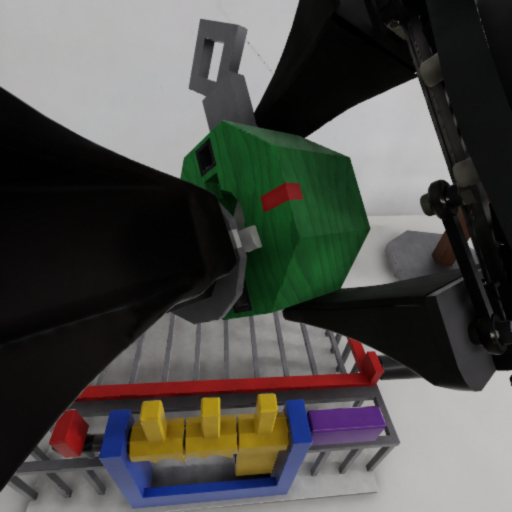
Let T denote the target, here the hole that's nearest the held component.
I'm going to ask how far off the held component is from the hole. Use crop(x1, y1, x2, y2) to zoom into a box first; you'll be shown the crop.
crop(110, 100, 380, 370)
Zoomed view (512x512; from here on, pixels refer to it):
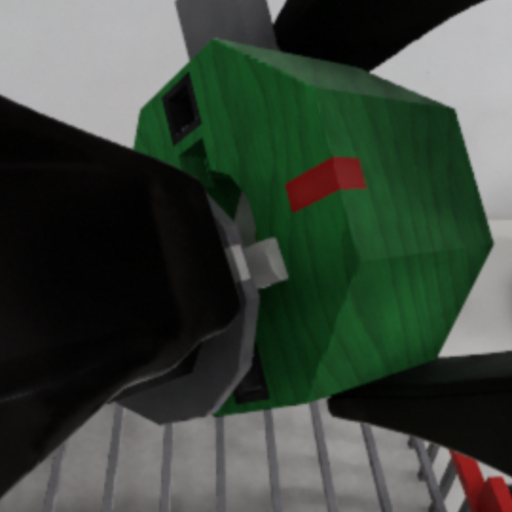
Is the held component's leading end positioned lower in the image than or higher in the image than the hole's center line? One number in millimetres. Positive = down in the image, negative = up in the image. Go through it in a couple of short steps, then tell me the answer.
Leading end at [210, 286], hole at [213, 238]
Gap along the axis ≈ 4.8 mm
Pushed straight in, it lands at [231, 283]
Its miss has a component of 46.4 px down in the image
Scale that way ≈ 5.38 px/mm
Offset = 46.4 / 5.38 = 8.6 mm
Answer: +8.6
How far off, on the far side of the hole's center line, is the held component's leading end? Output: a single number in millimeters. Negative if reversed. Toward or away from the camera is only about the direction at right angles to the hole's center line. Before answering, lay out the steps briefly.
Leading end at [210, 286], hole at [213, 238]
Gap along the axis ≈ 4.8 mm
Pushed straight in, it lands at [231, 283]
Its miss has a component of 13.4 px towards the camera
Scale that way ≈ 3.28 px/mm
Offset = 13.4 / 3.28 = 4.1 mm
Answer: -4.1
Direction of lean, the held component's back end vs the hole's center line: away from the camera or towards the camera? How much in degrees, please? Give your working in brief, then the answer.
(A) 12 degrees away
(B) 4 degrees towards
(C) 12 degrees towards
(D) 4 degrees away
If it were straight, the held component would be seen about 54° from end-on
It's seen about 42° from end-on
Its back end leans 54 - 42 = 12° towards the camera, so its leading end points away from the camera
Answer: C
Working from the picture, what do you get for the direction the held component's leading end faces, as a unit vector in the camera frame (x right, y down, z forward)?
[0.57, -0.15, 0.81]
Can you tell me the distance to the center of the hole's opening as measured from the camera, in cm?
11.5 cm
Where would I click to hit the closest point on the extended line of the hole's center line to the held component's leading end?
[192, 240]
